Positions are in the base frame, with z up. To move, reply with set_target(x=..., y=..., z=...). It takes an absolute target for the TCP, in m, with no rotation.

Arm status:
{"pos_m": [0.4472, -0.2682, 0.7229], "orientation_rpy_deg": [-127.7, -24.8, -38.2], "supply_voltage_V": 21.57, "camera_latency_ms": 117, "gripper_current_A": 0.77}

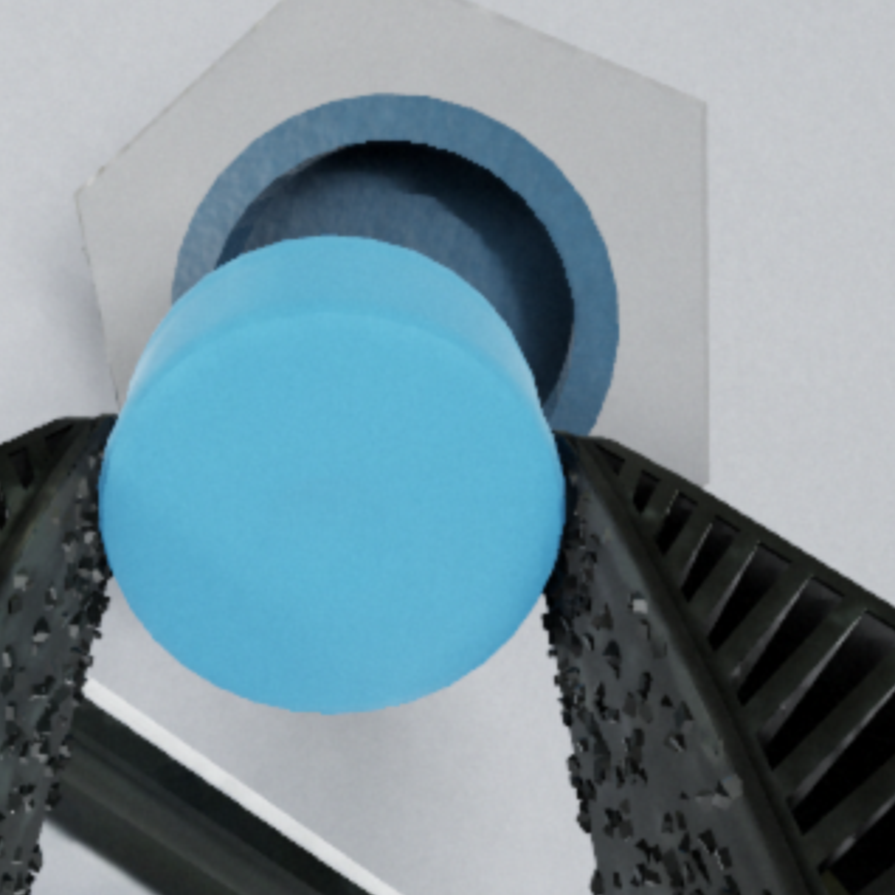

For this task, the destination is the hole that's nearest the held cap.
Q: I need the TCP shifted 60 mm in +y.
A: set_target(x=0.4472, y=-0.2082, z=0.7229)

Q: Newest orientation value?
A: [-127.7, -24.8, -38.2]
